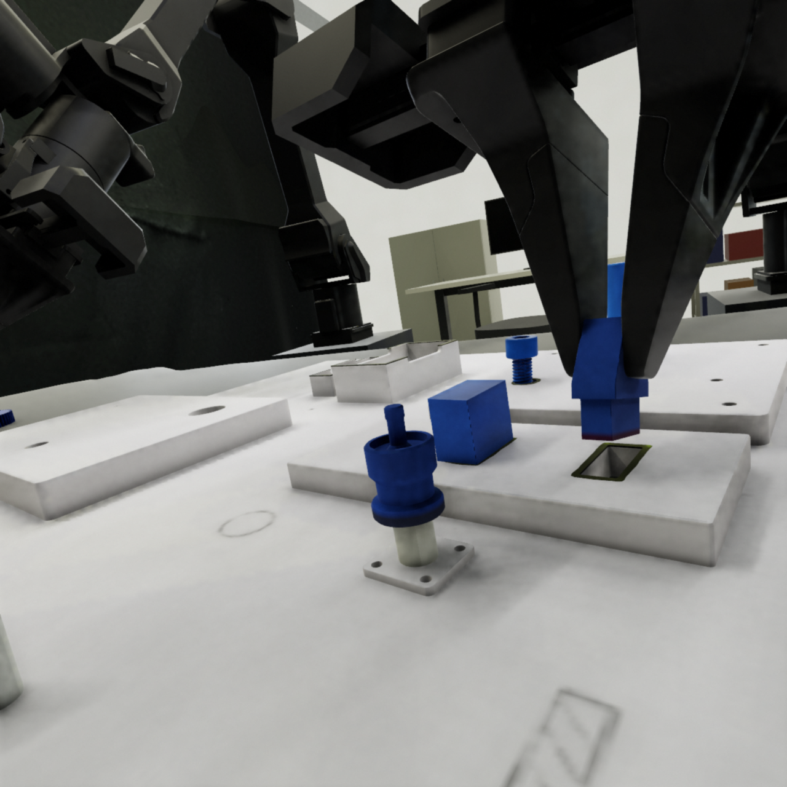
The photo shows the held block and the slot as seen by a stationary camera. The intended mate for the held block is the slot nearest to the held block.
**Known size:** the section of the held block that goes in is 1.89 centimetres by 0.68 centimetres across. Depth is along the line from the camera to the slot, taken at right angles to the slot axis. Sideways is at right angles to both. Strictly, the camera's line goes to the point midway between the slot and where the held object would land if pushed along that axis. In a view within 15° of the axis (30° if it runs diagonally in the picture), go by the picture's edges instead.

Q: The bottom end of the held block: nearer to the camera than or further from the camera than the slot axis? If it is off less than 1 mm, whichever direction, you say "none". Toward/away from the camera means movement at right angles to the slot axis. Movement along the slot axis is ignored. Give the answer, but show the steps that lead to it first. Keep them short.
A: Bottom at (611, 436), slot at (612, 460)
Gap along the axis ≈ 7.4 mm
Pushed straight in, it lands at (614, 467)
Its miss has a component of 7.0 px nearer to the camera
Scale that way ≈ 1.57 px/mm
Offset = 7.0 / 1.57 = 4.5 mm
So: nearer

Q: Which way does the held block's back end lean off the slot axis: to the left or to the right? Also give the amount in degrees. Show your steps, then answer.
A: Bottom at (611, 436)
20 mm back along its center line: (611, 348)
If it were straight, that would be at (604, 349)
The difference has a component of 6.8 px to the right
At about 4.87 px/mm, that's 6.8 / 4.87 = 1.4 mm
Its back end leans asin(1.4 / 20) = 4° that way, so its bottom points to the left
So: right, 4°

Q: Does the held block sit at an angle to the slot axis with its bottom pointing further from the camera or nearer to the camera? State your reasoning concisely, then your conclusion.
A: If it were straight, the held block would be seen about 72° from end-on
It's seen about 84° from end-on
Its back end leans 84 - 72 = 12° further from the camera, so its bottom points nearer to the camera
So: nearer

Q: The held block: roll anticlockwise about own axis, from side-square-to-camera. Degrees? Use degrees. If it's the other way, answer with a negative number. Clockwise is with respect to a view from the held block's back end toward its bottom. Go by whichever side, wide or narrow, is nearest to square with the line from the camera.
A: -19
